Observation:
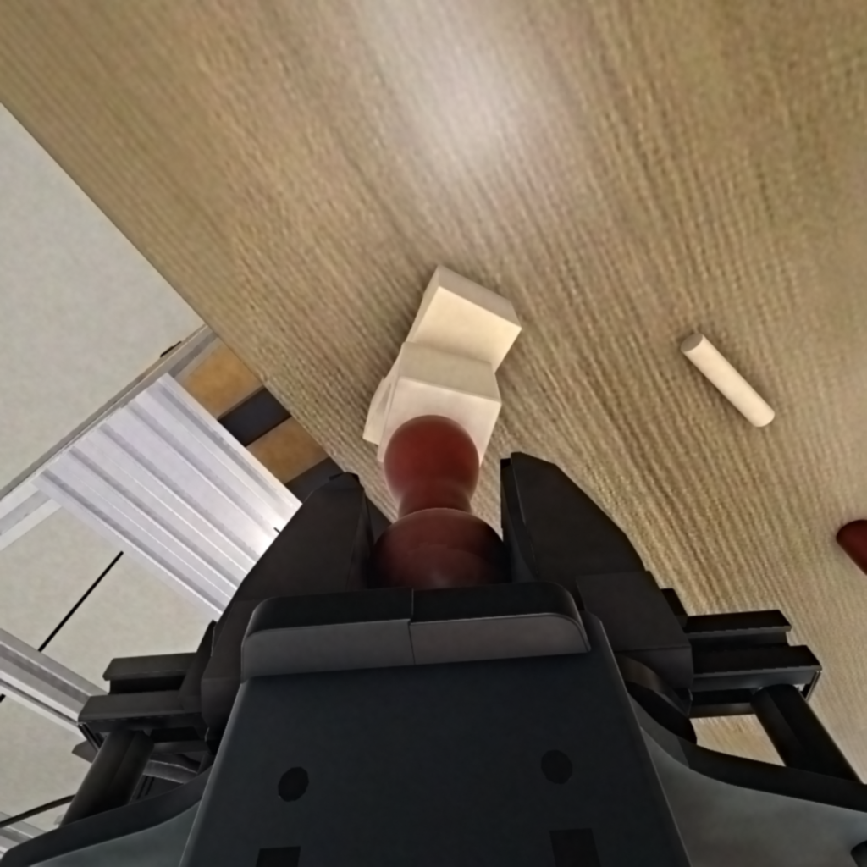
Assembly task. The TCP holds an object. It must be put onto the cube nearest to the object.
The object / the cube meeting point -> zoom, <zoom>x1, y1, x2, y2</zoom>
<zoom>280, 290, 600, 610</zoom>
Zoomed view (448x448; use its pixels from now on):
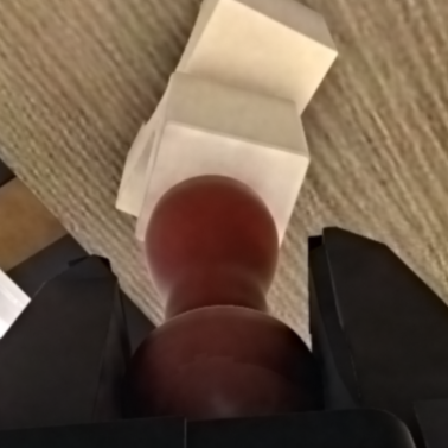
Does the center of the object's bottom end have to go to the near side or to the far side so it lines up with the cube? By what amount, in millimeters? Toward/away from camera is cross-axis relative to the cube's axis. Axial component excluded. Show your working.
Leading end at (210, 228), cube at (221, 201)
Gap along the axis ≈ 8.4 mm
Pushed straight on, it lands at (210, 205)
Its miss has a component of 4.2 px to the far side
Scale that way ≈ 4.23 px/mm
Offset = 4.2 / 4.23 = 1.0 mm
Final answer: 1.0 mm to the near side
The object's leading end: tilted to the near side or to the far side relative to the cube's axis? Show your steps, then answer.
If it were straight, the object would be seen about 33° from end-on
It's seen about 30° from end-on
Its tail end leans 33 - 30 = 3° to the near side, so its leading end points to the far side
Final answer: far side
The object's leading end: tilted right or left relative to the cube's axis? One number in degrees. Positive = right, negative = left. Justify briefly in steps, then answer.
Leading end at (210, 228)
50 mm back along its center line: (223, 417)
If it were straight, that would be at (205, 431)
The difference has a component of 17.9 px right
At about 7.52 px/mm, that's 17.9 / 7.52 = 2.4 mm
Its tail end leans asin(2.4 / 50) = 3° that way, so its leading end points left
Final answer: -3
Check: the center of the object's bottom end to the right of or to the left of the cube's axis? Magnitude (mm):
2.1 mm left
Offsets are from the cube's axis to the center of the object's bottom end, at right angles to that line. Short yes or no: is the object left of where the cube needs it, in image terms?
Yes
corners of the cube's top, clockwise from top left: (164, 120), (316, 158), (271, 273), (132, 242)
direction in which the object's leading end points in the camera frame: [-0.04, -0.46, 0.88]
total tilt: 4 deg
